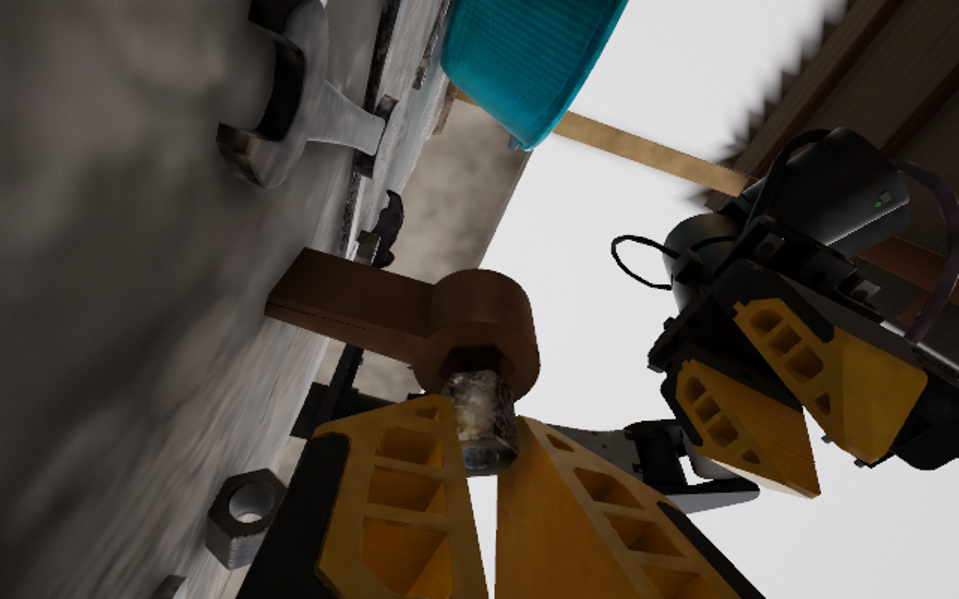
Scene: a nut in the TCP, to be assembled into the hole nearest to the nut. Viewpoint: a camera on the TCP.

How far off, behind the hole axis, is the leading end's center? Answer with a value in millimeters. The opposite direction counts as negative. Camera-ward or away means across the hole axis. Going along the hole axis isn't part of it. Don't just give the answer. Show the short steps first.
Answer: Leading end at (476, 392), hole at (476, 370)
Gap along the axis ≈ 2.5 mm
Pushed straight in, it lands at (476, 385)
Its miss has a component of 14.9 px away from the viewer
Scale that way ≈ 2.61 px/mm
Offset = 14.9 / 2.61 = 5.7 mm
Answer: 5.7
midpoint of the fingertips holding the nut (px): (474, 419)
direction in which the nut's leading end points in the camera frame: [-0.02, -0.64, 0.77]
